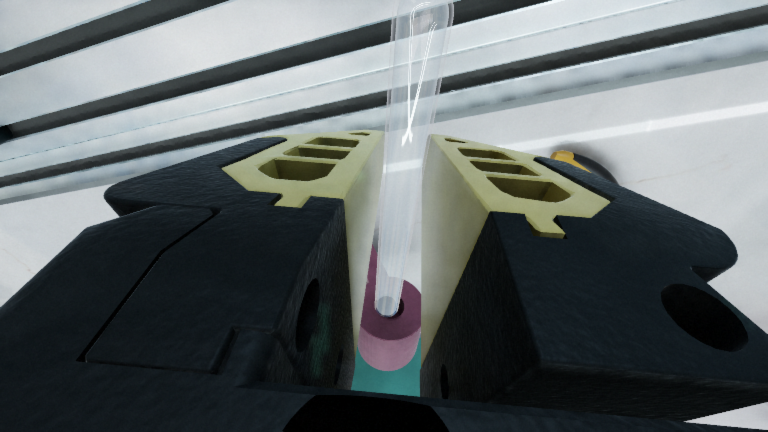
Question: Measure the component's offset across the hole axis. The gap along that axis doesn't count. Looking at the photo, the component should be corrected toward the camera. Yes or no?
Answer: No
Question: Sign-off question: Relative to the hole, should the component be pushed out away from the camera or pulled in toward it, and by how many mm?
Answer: Out away from the camera, 1.5 mm
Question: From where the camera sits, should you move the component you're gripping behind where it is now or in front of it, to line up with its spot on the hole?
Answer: Behind
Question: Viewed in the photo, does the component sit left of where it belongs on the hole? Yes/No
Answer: Yes
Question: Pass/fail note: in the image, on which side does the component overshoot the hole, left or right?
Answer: Left
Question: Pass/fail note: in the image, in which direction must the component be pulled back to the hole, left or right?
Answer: Right
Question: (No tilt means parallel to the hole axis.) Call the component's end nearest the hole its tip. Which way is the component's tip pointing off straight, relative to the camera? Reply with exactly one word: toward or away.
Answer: away
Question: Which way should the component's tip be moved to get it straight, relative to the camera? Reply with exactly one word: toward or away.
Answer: toward
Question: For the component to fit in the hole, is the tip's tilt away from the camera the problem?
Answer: Yes
